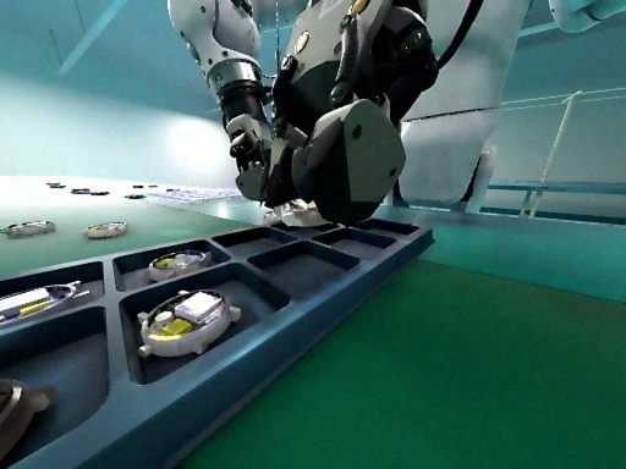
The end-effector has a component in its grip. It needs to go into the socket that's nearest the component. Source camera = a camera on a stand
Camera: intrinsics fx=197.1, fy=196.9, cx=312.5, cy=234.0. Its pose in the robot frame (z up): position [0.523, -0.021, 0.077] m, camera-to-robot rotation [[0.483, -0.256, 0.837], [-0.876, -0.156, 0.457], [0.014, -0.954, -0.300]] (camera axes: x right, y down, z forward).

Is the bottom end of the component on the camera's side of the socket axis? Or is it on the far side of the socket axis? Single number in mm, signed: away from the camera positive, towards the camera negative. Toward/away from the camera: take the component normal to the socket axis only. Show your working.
Lower end at (312, 217), socket at (304, 259)
Gap along the axis ≈ 33.8 mm
Pushed straight in, it lands at (311, 265)
Its miss has a component of 5.8 px towards the camera
Scale that way ≈ 0.61 px/mm
Offset = 5.8 / 0.61 = 9.5 mm
Final answer: -9.5
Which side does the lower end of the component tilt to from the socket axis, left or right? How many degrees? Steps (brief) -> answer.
Lower end at (312, 217)
10 mm back along its center line: (310, 202)
If it were straight, that would be at (312, 201)
The difference has a component of 1.8 px left
At about 1.61 px/mm, that's 1.8 / 1.61 = 1.1 mm
Its top leans asin(1.1 / 10) = 6° that way, so its lower end points right
Final answer: 6 degrees right
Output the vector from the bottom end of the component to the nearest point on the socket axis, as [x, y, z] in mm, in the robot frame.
[5.6, 9.2, 0.0]
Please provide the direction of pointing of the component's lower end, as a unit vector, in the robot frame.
[0.14, -0.05, -0.99]
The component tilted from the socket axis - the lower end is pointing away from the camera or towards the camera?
away
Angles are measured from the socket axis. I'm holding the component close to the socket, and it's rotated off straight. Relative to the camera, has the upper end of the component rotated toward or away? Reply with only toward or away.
toward
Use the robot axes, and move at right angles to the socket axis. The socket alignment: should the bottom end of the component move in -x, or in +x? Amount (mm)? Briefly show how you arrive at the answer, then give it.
Move right ≈ -5.1 mm, along [0.50, -0.86, 0.00]
Move away from the camera ≈ 9.5 mm, along [0.86, 0.50, 0.00]
x: -5.1 × 0.5 + 9.5 × 0.86 = 5.6 mm
Final answer: 5.6 mm +x
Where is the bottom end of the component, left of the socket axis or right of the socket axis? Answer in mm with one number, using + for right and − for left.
+5.1
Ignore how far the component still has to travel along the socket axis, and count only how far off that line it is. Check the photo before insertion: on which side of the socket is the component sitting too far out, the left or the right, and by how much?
The right, 5.1 mm
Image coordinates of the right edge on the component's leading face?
(340, 214)
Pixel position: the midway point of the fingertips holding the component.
(301, 217)
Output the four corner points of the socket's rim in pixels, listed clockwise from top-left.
(243, 259), (304, 240), (364, 260), (303, 295)
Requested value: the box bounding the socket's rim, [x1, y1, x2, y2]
[243, 240, 364, 295]
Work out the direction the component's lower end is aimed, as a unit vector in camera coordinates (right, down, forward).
[0.10, 0.92, 0.39]
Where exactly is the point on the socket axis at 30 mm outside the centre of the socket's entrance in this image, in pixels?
(304, 219)
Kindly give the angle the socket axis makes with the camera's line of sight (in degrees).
65
